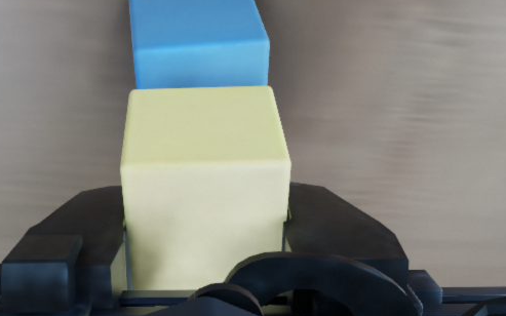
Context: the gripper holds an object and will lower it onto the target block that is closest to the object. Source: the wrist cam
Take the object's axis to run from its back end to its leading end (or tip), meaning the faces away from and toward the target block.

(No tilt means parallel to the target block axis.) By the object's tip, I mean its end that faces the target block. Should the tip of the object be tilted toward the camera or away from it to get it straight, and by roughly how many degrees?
Toward the camera, 7°

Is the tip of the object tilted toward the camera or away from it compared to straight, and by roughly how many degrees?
Away from the camera, 7°

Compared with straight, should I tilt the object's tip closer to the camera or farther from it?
Closer to the camera.

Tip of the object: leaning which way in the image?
Right

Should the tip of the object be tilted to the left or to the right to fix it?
The tip should be tilted to the left.

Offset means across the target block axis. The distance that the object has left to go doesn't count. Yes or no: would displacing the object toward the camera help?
Yes

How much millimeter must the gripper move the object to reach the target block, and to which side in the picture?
2.5 mm to the right
